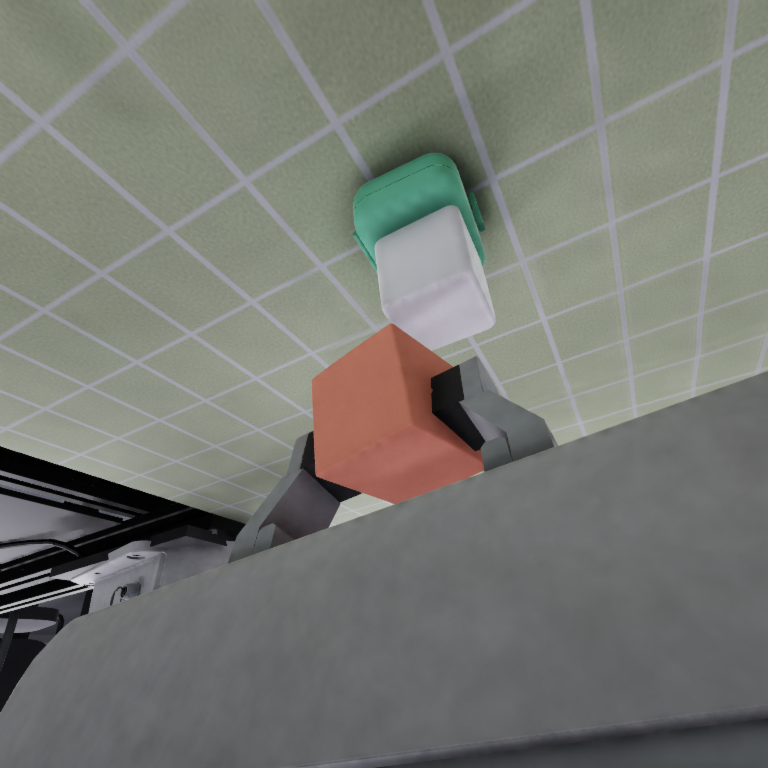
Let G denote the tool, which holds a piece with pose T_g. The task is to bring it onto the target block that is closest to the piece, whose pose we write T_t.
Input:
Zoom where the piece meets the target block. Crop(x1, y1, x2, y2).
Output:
crop(180, 190, 570, 580)
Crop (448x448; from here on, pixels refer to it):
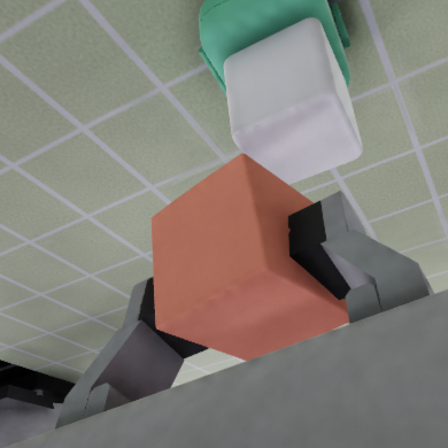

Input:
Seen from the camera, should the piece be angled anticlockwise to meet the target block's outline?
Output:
No

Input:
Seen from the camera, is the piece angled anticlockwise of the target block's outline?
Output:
Yes

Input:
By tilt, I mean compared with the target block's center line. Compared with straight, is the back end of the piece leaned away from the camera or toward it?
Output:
Toward the camera

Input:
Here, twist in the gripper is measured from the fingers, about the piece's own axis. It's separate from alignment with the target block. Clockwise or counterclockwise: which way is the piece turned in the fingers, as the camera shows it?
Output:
counterclockwise

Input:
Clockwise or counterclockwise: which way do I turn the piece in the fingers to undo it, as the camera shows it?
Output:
clockwise

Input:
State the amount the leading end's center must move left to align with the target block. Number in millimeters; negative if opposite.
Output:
-20

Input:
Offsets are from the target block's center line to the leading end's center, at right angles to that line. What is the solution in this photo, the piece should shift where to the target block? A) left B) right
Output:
B

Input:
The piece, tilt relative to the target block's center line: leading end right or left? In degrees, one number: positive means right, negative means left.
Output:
-1
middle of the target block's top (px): (298, 147)
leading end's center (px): (239, 214)
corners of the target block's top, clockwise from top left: (225, 136), (335, 89), (366, 157), (270, 193)
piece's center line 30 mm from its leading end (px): (253, 310)
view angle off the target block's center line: 49 degrees
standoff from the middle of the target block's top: 23 mm
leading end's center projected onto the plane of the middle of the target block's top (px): (232, 153)
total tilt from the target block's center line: 4 degrees
